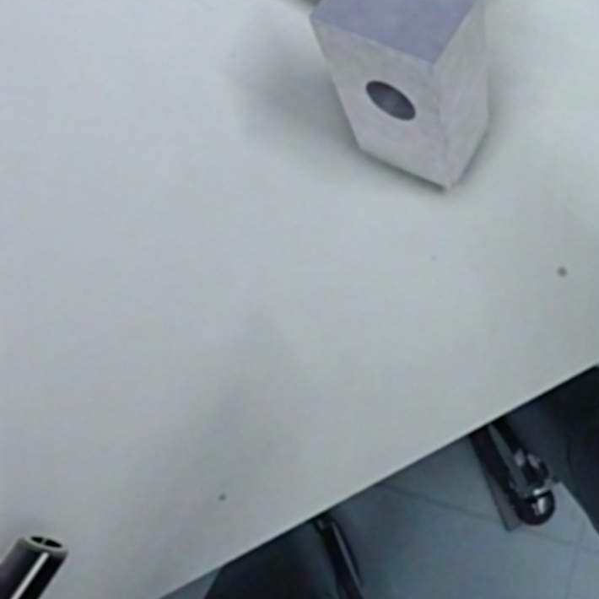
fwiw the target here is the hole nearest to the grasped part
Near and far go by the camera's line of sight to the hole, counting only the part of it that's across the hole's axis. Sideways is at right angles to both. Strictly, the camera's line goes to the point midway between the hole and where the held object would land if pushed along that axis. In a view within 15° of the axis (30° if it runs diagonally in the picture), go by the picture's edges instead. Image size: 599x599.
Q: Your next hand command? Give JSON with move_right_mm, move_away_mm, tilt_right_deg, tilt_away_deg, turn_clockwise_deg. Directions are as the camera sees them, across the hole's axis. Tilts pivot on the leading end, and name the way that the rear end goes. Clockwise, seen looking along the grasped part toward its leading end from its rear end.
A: {"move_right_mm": 6.3, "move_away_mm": 6.4, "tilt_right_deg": 0, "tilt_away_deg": 2, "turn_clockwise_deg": 0}

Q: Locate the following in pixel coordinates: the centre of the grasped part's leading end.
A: (46,542)

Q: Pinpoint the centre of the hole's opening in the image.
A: (390,101)

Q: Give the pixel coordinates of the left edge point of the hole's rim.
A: (366,83)

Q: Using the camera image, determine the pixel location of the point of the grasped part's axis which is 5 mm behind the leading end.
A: (22,577)

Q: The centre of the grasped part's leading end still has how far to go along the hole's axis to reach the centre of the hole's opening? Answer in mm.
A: 101.8 mm

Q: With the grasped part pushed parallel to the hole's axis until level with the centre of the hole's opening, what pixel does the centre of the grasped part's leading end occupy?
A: (375,73)

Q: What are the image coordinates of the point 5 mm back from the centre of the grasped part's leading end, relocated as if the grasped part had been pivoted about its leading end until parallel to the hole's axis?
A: (22,576)

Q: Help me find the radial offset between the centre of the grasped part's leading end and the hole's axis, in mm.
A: 9.0
